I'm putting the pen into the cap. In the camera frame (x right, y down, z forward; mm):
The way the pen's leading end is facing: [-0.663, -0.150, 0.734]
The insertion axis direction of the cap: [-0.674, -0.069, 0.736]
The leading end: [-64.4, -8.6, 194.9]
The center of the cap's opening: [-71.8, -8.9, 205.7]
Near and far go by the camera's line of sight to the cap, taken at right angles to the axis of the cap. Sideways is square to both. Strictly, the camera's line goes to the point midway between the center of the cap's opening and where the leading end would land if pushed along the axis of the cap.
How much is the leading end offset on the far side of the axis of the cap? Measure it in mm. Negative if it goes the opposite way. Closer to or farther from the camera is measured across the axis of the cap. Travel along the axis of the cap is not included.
-1.9

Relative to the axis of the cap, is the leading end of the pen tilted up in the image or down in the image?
Up

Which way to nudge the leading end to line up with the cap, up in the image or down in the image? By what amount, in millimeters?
Down, 0.5 mm
